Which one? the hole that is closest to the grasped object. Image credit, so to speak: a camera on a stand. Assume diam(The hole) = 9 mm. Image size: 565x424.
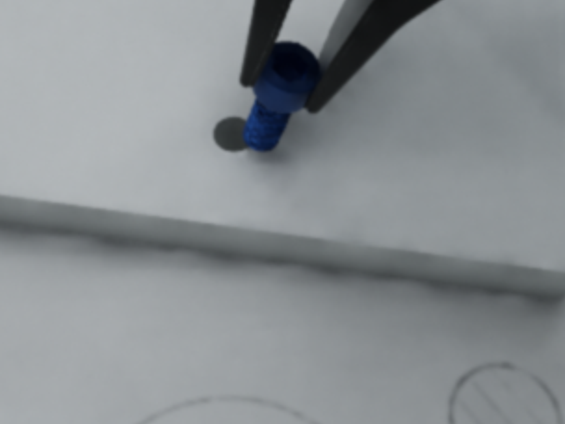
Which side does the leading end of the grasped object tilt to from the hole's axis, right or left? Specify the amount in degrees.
10.5° left

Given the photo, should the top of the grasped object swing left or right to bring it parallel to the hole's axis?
left

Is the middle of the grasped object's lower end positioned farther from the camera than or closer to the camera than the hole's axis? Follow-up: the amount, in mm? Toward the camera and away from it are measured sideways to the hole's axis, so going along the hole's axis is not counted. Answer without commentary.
2 mm closer

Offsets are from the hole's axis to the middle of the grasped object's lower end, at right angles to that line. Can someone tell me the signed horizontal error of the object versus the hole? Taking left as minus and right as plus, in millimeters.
+6 mm

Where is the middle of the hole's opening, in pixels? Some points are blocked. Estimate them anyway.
(234, 133)

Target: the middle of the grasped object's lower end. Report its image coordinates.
(260, 136)

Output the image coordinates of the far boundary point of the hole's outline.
(234, 116)

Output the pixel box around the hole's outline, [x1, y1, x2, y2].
[213, 117, 254, 151]

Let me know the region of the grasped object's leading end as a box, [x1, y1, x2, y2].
[242, 120, 278, 153]

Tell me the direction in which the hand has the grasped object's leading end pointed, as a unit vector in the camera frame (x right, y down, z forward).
[-0.23, 0.56, 0.79]

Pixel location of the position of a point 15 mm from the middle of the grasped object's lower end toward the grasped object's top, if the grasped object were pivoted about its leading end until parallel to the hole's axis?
(262, 97)

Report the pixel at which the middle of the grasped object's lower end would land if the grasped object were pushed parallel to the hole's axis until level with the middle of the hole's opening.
(260, 143)
